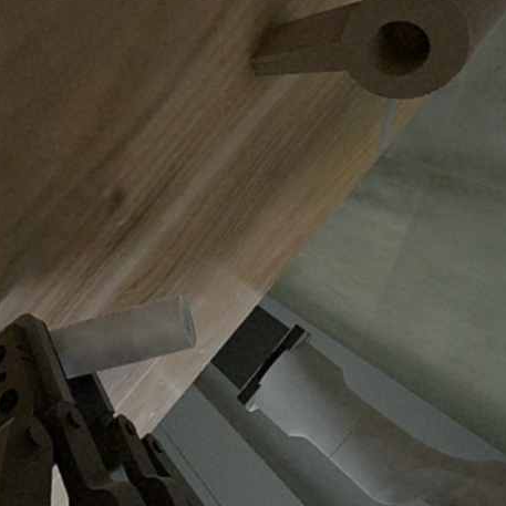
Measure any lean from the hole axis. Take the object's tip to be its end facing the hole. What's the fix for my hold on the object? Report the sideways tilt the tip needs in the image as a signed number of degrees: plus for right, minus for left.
-34°

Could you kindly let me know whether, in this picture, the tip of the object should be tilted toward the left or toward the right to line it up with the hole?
The tip should be tilted toward the left.

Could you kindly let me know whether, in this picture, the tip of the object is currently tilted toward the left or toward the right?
The tip is tilted toward the right.

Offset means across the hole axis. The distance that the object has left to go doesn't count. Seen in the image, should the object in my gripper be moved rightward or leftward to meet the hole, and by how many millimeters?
Leftward, 4.4 mm

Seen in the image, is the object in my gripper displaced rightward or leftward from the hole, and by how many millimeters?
Rightward, 4.4 mm

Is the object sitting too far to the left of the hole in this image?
No

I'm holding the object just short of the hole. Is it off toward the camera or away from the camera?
It's off toward the camera.

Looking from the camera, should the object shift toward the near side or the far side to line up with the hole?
Far side

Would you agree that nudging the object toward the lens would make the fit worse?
Yes

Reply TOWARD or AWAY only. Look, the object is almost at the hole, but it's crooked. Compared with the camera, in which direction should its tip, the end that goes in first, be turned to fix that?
AWAY

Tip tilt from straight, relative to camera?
11° toward the camera.

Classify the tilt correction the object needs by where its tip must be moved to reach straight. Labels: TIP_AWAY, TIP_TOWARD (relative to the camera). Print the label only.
TIP_AWAY
